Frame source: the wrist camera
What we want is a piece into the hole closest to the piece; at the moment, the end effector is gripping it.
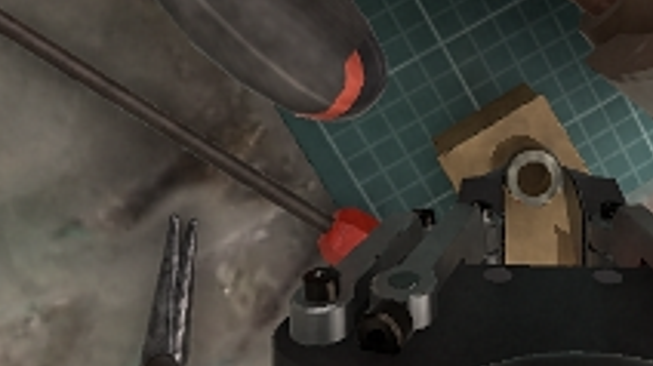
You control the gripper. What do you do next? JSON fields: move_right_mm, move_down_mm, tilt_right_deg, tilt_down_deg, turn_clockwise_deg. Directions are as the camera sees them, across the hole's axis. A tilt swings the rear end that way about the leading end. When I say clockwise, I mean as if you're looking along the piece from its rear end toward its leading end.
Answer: {"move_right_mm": -3.2, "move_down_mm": -1.2, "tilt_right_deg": 3, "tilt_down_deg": -6, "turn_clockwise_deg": 0}

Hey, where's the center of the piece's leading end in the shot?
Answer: (532,171)

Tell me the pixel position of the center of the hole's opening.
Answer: (520,166)

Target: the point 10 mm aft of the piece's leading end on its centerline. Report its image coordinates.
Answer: (533,177)

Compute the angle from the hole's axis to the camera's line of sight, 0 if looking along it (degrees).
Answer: 6

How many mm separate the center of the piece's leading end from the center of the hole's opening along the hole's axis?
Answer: Can't tell exactly when looking along the axis: probably 0 to 23 mm. A look from the side would settle it.

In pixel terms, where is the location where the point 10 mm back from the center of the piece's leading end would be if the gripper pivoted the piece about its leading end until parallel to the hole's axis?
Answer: (535,173)

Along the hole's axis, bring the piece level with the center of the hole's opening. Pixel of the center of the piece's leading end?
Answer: (530,169)
